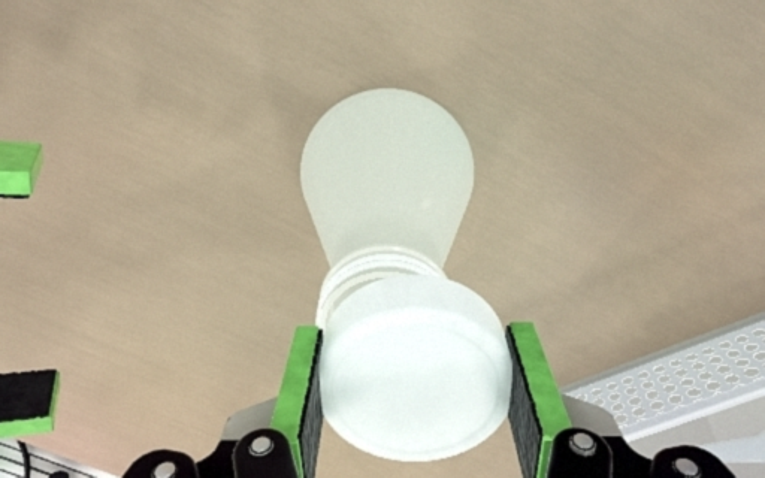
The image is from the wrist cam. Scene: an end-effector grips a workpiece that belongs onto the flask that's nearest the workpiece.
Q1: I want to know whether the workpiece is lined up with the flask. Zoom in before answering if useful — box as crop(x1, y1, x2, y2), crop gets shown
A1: crop(280, 160, 590, 470)
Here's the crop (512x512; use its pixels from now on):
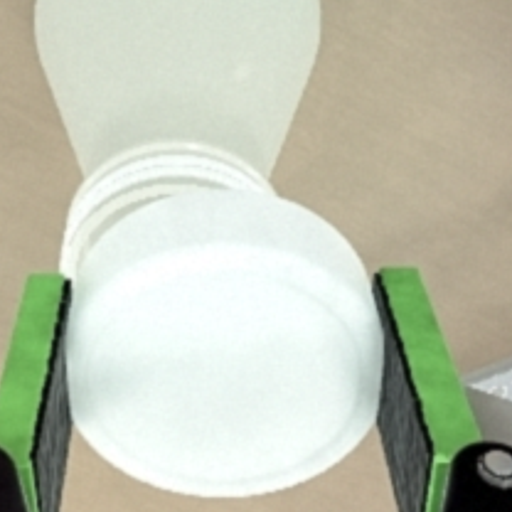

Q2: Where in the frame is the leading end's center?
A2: (220,313)

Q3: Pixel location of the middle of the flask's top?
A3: (177,282)

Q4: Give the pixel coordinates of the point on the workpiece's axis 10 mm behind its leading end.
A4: (222,351)

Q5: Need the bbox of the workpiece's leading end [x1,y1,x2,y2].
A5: [70, 185, 371, 423]

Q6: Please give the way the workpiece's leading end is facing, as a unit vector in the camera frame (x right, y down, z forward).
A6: [0.02, -0.46, 0.89]

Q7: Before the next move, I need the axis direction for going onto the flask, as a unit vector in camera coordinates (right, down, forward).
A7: [0.01, -0.44, 0.90]

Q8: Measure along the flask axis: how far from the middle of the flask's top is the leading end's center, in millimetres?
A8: 19 mm

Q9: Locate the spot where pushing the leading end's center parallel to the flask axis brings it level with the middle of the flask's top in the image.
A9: (216,256)

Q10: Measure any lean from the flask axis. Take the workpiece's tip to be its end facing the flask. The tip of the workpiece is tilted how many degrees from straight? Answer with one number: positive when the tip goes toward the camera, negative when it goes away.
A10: +2°

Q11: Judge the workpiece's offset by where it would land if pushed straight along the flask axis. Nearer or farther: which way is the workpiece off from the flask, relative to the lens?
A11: Nearer

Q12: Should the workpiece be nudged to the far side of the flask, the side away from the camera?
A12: Yes
